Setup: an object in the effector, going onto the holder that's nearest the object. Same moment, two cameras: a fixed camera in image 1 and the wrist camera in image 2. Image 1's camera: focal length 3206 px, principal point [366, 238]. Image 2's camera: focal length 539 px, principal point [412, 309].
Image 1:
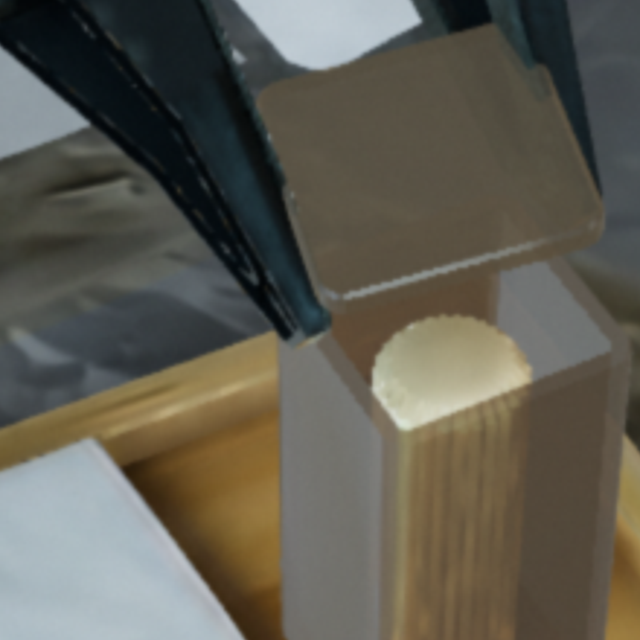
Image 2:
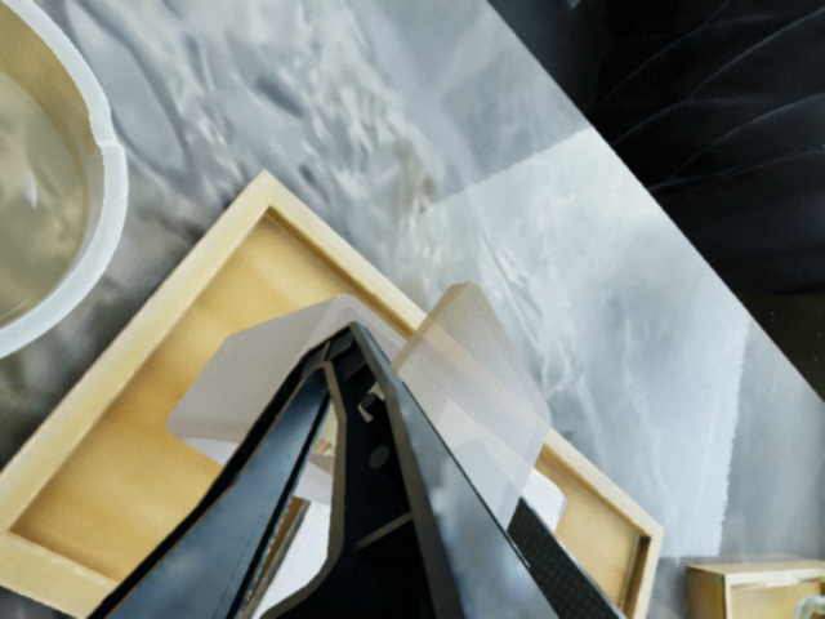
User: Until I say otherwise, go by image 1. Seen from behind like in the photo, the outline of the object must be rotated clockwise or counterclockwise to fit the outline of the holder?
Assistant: counterclockwise

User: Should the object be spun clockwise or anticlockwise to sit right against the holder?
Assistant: anticlockwise

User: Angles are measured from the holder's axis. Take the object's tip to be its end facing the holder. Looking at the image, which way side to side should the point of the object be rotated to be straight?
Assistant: Left

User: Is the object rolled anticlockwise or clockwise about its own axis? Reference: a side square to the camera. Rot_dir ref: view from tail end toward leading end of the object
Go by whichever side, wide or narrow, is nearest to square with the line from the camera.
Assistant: Anticlockwise

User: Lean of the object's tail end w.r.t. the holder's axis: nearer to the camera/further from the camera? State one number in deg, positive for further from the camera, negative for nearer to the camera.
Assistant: -9

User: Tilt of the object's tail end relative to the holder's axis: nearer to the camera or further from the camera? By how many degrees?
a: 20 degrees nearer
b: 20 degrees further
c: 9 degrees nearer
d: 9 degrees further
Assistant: c

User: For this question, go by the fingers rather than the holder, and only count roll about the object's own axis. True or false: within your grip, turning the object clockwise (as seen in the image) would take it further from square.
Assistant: True

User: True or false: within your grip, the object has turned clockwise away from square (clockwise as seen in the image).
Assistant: True

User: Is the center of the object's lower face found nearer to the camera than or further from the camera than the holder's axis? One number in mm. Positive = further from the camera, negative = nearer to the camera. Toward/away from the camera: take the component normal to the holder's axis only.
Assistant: -1.9
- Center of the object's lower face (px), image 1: [428, 170]
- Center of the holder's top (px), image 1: [452, 314]
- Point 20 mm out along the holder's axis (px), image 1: [456, 210]
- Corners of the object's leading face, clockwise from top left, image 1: [249, 104], [525, 29], [614, 240], [324, 321]
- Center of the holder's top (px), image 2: [365, 406]
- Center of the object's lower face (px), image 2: [462, 419]
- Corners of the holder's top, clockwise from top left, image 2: [342, 284], [457, 382], [389, 530], [243, 437]
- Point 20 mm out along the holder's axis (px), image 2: [418, 405]
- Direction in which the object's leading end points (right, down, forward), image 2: [-0.73, 0.13, 0.67]
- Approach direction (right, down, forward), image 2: [-0.59, 0.15, 0.79]
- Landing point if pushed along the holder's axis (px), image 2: [378, 418]
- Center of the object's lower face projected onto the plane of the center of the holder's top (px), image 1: [423, 322]
